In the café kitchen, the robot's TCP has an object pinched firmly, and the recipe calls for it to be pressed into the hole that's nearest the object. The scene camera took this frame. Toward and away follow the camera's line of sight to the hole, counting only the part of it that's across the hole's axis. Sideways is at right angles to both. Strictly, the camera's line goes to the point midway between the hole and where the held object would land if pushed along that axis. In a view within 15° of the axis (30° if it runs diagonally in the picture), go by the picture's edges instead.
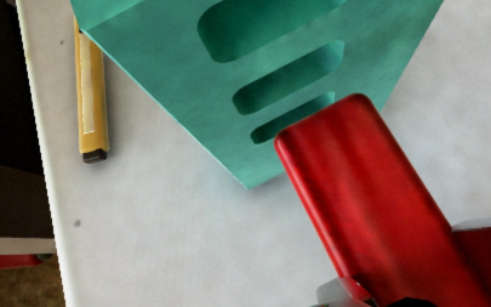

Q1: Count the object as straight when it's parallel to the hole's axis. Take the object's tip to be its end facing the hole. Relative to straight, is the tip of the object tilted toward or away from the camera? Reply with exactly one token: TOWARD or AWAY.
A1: TOWARD

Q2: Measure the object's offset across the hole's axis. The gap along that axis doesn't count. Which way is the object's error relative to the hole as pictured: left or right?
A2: Right

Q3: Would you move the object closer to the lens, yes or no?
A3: No

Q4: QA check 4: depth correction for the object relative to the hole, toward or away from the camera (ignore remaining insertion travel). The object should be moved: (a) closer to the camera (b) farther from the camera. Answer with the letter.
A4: b

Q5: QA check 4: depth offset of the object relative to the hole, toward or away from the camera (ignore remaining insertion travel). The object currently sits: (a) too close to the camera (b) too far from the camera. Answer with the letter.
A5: a
